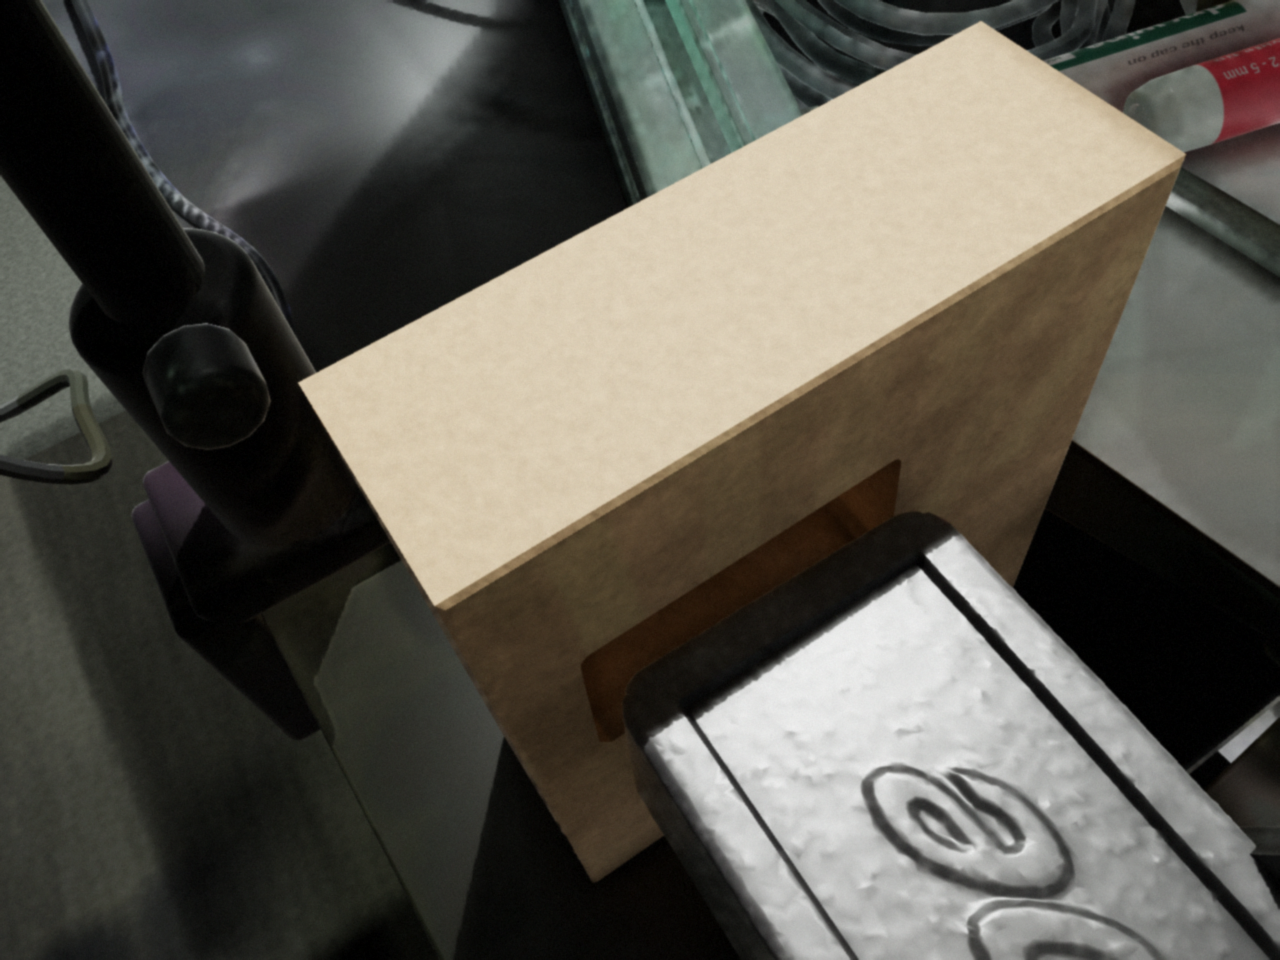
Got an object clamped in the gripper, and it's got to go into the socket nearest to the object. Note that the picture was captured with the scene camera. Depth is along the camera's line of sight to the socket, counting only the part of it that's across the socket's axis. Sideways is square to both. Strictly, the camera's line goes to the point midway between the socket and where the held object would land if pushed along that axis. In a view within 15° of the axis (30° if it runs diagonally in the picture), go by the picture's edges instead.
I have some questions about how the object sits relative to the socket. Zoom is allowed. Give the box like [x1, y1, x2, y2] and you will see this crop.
[420, 250, 1130, 960]
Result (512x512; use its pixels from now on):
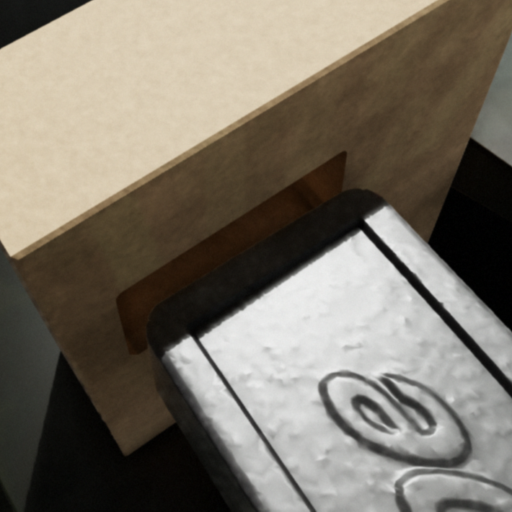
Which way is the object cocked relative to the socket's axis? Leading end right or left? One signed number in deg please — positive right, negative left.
1
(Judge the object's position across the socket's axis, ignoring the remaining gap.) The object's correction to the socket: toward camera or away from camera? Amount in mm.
Toward camera, 2.4 mm.
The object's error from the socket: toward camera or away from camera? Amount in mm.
Away from camera, 2.4 mm.
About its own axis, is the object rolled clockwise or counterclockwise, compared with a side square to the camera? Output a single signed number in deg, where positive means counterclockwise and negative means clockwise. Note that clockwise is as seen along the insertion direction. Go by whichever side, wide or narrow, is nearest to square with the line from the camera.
-15
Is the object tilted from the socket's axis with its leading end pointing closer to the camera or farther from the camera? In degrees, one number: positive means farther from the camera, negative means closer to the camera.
1
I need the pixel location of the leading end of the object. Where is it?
(248, 273)
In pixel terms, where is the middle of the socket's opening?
(236, 257)
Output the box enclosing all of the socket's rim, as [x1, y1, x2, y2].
[109, 146, 350, 358]
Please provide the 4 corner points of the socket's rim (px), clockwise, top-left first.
(109, 299), (350, 146), (336, 223), (131, 358)
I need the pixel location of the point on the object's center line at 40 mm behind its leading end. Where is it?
(387, 454)
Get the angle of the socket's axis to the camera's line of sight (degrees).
68°
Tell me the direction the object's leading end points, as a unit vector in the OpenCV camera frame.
[-0.52, -0.68, 0.52]
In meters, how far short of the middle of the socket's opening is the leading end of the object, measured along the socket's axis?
0.0033 m
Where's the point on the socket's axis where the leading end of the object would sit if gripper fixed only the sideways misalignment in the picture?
(246, 269)
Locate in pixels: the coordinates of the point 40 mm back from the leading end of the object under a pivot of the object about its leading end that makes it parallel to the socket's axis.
(392, 451)
